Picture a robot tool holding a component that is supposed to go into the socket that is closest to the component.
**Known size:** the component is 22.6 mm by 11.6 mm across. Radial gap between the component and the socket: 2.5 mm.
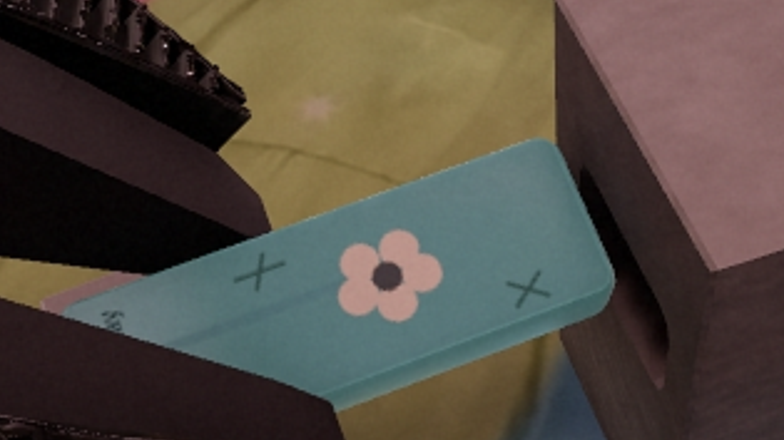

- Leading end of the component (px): [583, 219]
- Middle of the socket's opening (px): [620, 276]
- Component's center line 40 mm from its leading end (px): [282, 330]
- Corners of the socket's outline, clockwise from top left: [580, 153], [671, 327], [661, 400], [579, 234]
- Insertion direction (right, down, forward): [0.95, -0.30, 0.10]
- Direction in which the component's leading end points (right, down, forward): [0.93, -0.34, 0.10]
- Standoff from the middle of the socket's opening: 1.7 mm
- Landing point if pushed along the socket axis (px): [596, 215]
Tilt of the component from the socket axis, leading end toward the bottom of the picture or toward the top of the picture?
Up
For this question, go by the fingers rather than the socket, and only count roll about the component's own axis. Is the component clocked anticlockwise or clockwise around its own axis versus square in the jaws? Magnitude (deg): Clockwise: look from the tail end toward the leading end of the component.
Clockwise, 14.6 deg
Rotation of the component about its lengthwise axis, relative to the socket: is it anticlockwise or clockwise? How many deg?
Clockwise, 18.9 deg
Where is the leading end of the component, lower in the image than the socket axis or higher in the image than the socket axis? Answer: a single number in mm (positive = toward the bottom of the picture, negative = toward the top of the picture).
-8.1
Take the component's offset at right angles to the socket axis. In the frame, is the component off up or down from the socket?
up
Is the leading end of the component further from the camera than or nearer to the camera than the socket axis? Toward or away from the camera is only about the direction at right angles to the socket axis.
Further
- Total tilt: 2.9 deg
